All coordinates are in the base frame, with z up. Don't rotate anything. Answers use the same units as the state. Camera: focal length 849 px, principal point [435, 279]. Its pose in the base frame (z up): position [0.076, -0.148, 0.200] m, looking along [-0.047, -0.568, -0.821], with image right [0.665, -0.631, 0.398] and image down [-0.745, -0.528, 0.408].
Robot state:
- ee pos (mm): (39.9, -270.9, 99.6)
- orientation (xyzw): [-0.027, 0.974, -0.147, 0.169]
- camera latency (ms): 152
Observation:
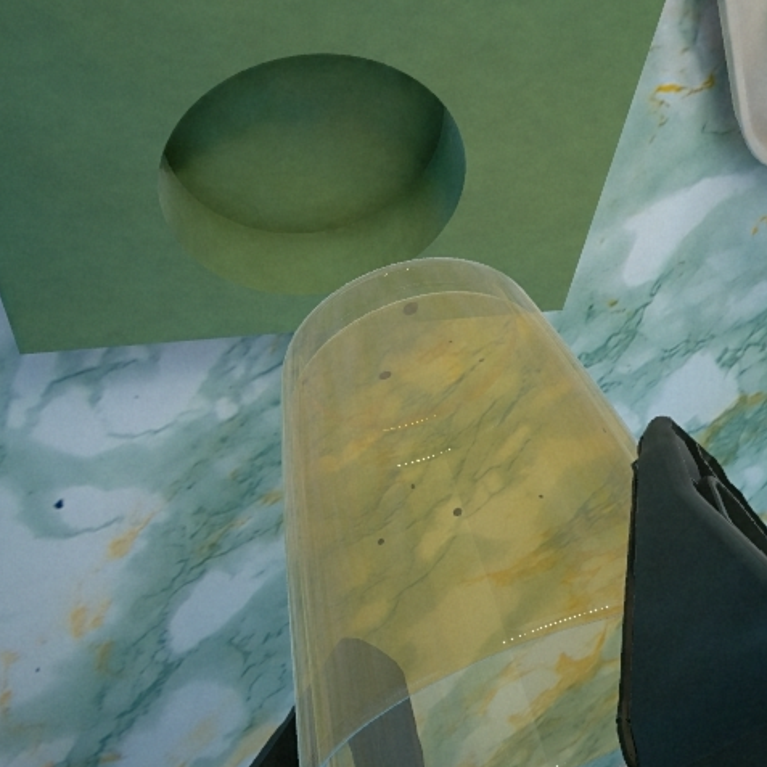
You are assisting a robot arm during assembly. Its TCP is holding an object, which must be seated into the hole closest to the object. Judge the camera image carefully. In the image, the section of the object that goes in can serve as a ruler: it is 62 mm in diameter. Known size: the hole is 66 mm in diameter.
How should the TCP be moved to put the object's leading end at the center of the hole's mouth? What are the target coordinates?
(52.5, -240.4, 78.0)
